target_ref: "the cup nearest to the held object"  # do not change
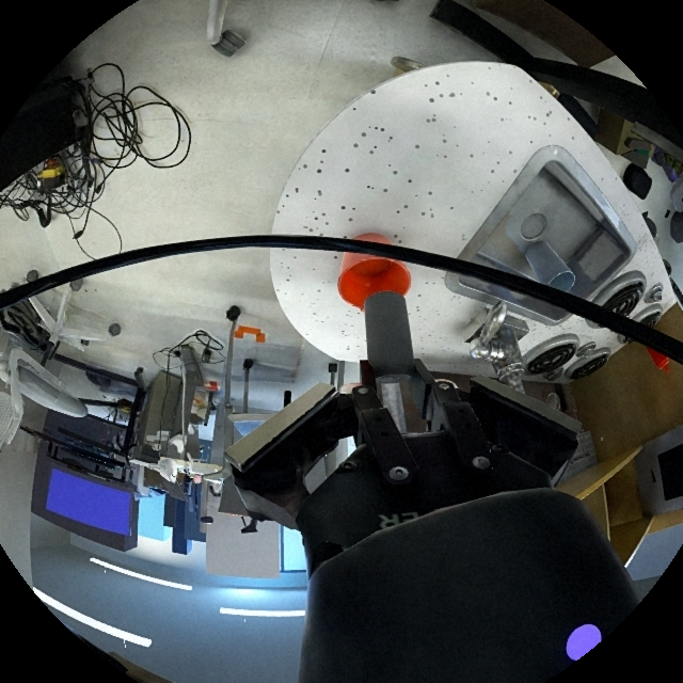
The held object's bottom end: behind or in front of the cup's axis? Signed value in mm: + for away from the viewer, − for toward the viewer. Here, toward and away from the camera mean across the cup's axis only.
-14.6
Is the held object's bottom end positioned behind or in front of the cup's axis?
in front
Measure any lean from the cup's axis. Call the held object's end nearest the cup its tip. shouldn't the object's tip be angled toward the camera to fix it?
no
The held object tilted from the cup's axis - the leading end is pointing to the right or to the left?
right
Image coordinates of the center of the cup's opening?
(374, 286)
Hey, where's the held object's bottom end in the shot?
(384, 300)
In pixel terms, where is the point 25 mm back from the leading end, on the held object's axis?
(388, 335)
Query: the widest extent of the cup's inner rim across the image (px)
69
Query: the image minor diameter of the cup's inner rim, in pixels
48
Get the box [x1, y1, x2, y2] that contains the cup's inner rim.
[340, 259, 409, 308]
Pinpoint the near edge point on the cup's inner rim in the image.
(369, 259)
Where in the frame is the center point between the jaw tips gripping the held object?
(389, 370)
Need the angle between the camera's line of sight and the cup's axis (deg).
46
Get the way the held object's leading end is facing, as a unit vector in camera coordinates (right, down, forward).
[-0.03, -0.92, 0.38]
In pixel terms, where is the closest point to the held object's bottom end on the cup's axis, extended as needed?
(379, 315)
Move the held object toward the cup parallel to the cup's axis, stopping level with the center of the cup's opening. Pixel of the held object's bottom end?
(379, 271)
